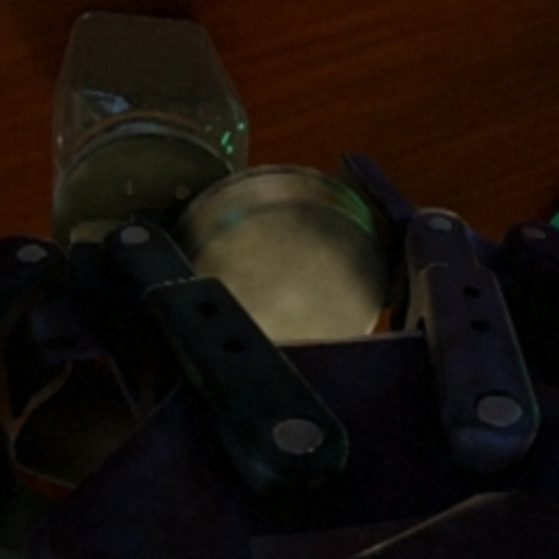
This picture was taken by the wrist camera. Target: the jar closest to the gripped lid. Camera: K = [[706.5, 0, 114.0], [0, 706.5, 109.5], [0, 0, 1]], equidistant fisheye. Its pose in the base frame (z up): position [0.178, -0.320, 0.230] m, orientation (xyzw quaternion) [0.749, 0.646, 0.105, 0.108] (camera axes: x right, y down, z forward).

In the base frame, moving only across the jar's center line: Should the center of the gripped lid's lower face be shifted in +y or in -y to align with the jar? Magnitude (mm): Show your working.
Move right ≈ -21.8 mm, along [-0.17, 0.99, 0.00]
Move away from the camera ≈ -14.0 mm, along [0.99, 0.17, 0.00]
y: -21.8 × 0.99 + -14.0 × 0.17 = -24.0 mm
Answer: 24.0 mm -y

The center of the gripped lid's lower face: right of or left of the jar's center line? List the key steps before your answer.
Leading end at (274, 265), jar at (152, 235)
Gap along the axis ≈ 2.5 mm
Pushed straight on, it lands at (272, 260)
Its miss has a component of 107.1 px right
Scale that way ≈ 4.91 px/mm
Offset = 107.1 / 4.91 = 21.8 mm
Answer: right

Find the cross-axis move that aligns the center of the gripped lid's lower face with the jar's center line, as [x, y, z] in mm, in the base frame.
[-10.1, -23.9, 0.0]

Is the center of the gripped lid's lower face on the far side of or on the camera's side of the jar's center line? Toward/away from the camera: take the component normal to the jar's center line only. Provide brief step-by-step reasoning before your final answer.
Leading end at (274, 265), jar at (152, 235)
Gap along the axis ≈ 2.5 mm
Pushed straight on, it lands at (272, 260)
Its miss has a component of 59.1 px away from the camera
Scale that way ≈ 4.22 px/mm
Offset = 59.1 / 4.22 = 14.0 mm
Answer: far side

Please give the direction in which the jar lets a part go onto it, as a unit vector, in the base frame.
[0.00, 0.00, -1.00]

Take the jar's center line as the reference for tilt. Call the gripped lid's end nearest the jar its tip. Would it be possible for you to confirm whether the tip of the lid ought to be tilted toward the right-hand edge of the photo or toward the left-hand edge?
It ought to be tilted toward the left-hand edge.

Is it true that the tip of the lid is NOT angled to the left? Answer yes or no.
yes

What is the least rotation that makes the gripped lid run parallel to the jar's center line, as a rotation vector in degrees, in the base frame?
[-1, -5, 0]

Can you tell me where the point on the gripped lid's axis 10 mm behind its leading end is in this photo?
(284, 294)

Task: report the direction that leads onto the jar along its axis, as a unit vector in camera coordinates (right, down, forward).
[-0.02, -0.30, 0.95]

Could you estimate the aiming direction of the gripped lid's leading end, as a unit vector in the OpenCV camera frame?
[0.00, -0.38, 0.93]

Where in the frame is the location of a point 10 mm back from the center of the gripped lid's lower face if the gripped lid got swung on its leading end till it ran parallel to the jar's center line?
(285, 291)
